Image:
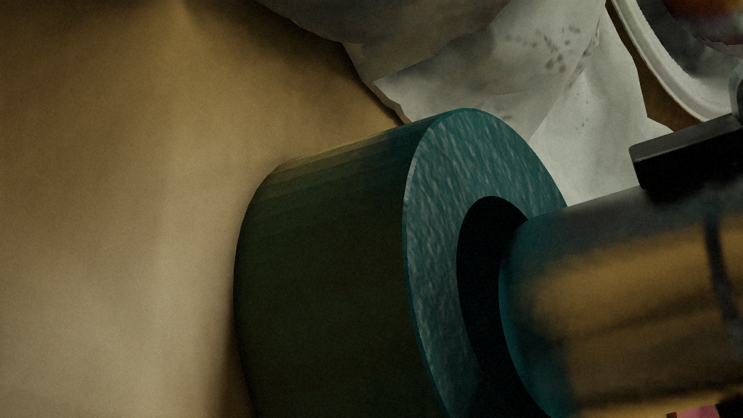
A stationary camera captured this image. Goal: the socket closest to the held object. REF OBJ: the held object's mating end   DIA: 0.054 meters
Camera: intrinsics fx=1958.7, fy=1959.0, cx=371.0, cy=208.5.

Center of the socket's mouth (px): (515, 305)
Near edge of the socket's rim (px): (462, 317)
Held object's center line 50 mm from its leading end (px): (732, 280)
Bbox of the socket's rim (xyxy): [456, 196, 569, 416]
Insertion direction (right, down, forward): [-0.83, 0.23, 0.50]
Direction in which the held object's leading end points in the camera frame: [-0.83, 0.25, 0.49]
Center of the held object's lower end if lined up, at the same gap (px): (523, 303)
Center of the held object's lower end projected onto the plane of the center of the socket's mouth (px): (536, 328)
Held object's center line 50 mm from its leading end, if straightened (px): (733, 282)
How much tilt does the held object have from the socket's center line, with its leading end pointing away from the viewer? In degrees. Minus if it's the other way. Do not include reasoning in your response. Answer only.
0
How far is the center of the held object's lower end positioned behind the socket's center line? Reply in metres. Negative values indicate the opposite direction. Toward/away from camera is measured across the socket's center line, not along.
0.0083
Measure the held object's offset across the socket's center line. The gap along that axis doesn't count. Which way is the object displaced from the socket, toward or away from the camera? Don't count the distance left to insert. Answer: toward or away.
away
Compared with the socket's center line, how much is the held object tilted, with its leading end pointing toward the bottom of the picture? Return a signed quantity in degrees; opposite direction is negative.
1
